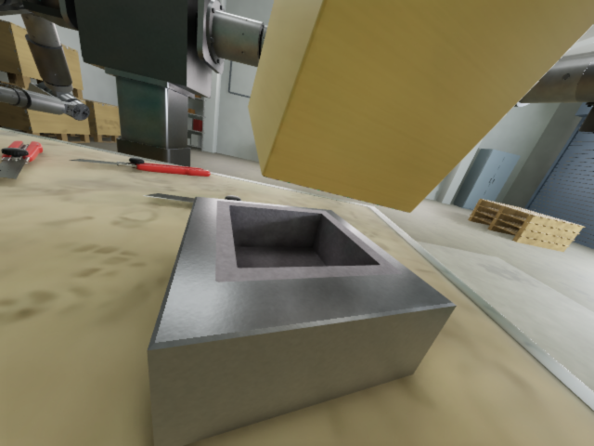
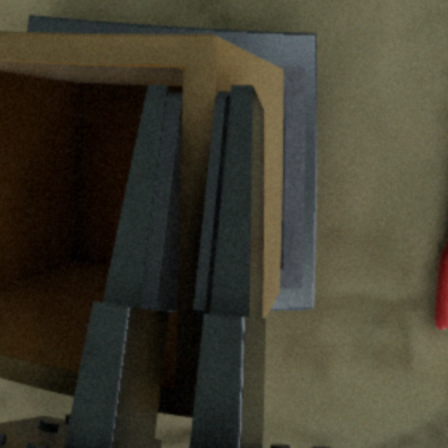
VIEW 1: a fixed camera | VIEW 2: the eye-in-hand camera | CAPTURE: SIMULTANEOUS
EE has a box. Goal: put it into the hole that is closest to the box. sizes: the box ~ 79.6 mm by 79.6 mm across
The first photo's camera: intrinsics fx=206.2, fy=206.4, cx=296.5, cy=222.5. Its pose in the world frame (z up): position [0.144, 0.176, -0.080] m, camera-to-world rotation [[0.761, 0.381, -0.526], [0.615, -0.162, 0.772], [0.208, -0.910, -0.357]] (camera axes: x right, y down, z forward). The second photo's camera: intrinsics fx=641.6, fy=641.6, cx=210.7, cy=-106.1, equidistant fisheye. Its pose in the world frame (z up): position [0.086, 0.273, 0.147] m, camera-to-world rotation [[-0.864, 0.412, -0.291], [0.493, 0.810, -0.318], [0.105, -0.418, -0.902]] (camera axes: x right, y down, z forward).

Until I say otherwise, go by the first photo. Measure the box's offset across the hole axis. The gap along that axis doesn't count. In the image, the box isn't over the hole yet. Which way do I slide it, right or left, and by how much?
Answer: Left, 5.9 mm
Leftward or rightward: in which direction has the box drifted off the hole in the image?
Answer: Rightward
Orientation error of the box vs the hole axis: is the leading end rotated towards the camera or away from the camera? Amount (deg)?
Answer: 16 deg away
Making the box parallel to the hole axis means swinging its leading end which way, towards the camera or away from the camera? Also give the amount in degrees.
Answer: 16 deg towards
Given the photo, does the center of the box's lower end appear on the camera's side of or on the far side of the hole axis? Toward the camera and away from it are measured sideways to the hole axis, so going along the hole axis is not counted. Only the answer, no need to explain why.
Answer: Camera's side
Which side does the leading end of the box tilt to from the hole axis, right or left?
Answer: Left
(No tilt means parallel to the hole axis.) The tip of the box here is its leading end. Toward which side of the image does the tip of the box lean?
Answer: Left
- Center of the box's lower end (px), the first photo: (322, 155)
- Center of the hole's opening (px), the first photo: (294, 231)
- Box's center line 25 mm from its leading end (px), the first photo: (345, 110)
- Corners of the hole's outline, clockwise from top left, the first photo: (228, 205), (321, 213), (380, 265), (237, 268)
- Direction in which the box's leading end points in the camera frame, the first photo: [-0.40, 0.71, 0.58]
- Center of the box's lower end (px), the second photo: (169, 178)
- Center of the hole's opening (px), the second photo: (189, 175)
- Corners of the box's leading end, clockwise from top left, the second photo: (71, 65), (283, 68), (280, 294), (64, 271)
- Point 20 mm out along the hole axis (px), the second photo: (192, 175)
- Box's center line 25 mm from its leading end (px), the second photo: (145, 185)
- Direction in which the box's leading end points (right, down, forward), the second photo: [0.24, 0.33, 0.91]
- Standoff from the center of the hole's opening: 52.6 mm
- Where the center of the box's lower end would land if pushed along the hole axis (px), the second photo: (164, 177)
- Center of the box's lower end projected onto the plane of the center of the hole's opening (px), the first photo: (301, 238)
